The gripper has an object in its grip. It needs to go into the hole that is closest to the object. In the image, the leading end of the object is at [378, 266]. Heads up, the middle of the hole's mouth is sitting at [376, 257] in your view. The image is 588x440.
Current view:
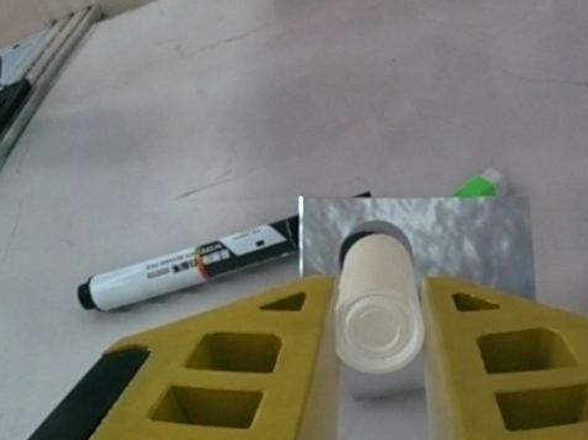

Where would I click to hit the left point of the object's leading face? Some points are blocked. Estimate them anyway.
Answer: [343, 265]

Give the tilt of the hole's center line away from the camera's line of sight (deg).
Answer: 8

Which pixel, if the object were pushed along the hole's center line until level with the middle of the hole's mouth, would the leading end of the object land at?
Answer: [376, 267]

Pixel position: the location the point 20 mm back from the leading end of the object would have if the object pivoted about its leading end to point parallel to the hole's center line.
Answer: [391, 262]

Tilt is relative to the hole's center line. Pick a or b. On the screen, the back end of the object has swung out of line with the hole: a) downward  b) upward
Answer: a

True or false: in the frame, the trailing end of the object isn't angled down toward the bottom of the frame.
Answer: False

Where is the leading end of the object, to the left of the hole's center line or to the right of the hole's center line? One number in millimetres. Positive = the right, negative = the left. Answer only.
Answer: 0.0

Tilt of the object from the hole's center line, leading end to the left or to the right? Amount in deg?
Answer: 7 degrees right

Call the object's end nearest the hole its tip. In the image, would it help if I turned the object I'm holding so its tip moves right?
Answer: No

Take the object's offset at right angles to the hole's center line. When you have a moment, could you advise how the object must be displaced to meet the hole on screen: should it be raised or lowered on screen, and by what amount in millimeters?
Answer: Raised, 2.4 mm

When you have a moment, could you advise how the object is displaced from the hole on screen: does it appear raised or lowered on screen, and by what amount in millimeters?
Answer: Lowered, 2.4 mm

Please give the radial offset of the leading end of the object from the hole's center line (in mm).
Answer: 2.4
